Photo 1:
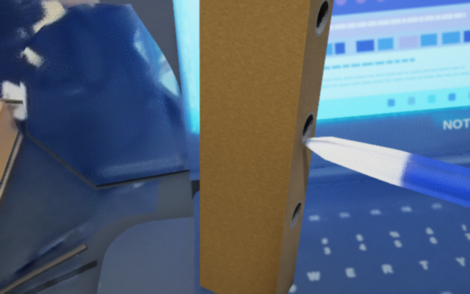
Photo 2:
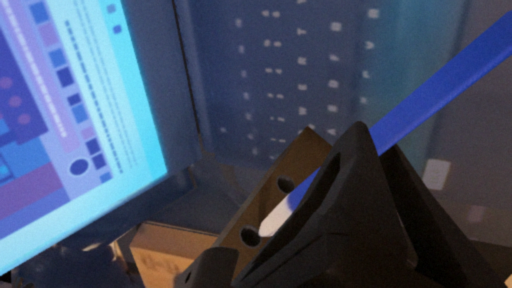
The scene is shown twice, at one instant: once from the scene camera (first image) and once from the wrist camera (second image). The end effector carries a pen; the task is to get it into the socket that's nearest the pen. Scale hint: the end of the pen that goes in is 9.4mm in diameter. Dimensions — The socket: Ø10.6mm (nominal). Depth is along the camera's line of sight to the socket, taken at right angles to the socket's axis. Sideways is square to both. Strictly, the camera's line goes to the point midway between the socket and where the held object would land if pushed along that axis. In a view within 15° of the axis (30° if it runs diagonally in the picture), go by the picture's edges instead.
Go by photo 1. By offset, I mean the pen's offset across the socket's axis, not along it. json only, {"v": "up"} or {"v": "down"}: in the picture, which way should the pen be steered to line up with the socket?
{"v": "up"}
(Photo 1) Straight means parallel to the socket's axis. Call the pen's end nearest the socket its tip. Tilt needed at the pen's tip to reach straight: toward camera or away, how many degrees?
Toward, 2°
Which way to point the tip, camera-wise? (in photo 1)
Toward the camera.
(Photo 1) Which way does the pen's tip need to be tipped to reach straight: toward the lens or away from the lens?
Toward the lens, by 2°.
